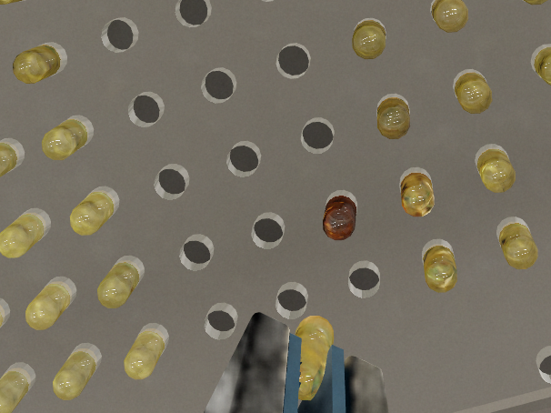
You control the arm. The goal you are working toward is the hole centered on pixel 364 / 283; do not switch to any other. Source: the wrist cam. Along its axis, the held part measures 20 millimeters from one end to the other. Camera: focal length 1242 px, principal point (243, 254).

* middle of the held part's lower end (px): (316, 324)
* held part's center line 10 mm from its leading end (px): (310, 357)
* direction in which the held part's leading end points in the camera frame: [0.15, -0.45, 0.88]
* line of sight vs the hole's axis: 16°
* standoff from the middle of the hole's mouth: 49 mm
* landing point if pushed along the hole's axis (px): (329, 247)
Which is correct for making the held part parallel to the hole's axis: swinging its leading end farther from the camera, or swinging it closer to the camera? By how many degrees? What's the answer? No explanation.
12° farther
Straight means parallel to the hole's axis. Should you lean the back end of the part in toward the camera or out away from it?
toward
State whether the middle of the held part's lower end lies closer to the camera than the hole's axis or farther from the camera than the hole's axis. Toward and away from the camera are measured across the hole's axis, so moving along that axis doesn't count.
closer
